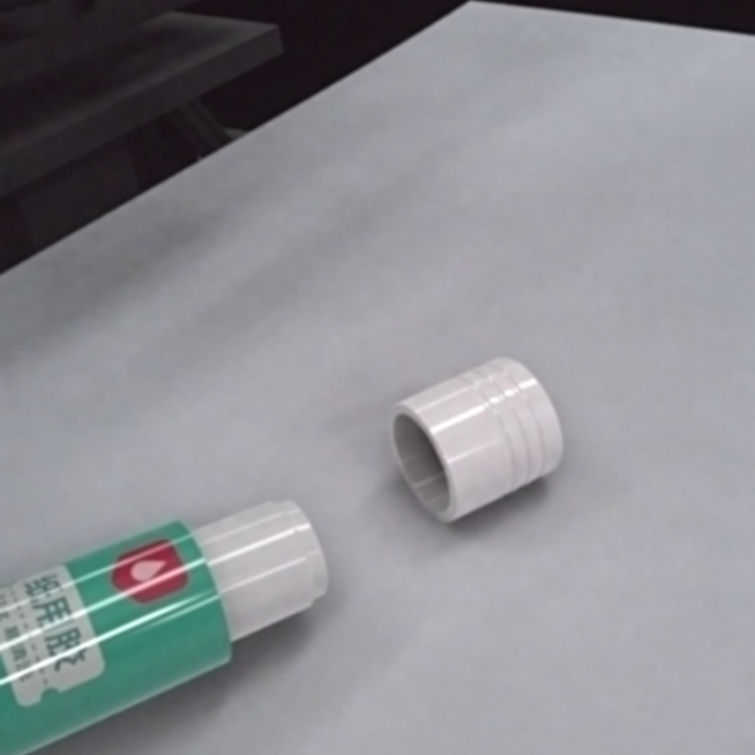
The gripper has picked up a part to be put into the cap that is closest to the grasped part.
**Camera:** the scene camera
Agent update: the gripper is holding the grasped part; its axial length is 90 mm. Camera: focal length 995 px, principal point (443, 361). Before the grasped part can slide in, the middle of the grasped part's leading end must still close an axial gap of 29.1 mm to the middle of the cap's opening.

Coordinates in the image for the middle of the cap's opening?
(420, 463)
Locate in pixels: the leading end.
(304, 547)
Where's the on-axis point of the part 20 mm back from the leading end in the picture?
(196, 592)
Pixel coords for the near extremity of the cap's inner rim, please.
(438, 454)
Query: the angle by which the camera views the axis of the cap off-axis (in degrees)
70
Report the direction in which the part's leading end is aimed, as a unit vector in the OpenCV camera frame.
[0.83, -0.28, 0.47]
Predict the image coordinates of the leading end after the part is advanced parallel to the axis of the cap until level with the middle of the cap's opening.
(443, 479)
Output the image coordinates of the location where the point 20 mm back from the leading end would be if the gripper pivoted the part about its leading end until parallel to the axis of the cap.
(197, 599)
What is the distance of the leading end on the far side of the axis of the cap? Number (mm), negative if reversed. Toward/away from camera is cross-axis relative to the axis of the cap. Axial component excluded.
-8
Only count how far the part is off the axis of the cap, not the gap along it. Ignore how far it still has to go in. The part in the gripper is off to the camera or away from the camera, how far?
To the camera, 8 mm.
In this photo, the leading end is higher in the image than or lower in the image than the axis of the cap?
lower
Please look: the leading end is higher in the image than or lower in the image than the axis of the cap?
lower
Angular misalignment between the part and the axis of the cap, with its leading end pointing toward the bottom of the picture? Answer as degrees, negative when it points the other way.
3
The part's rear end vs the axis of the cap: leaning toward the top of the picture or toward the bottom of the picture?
up
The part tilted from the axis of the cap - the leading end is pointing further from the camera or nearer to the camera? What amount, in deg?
5 degrees further
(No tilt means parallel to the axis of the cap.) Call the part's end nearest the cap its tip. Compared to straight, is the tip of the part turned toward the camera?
No
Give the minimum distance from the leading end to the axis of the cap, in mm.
9
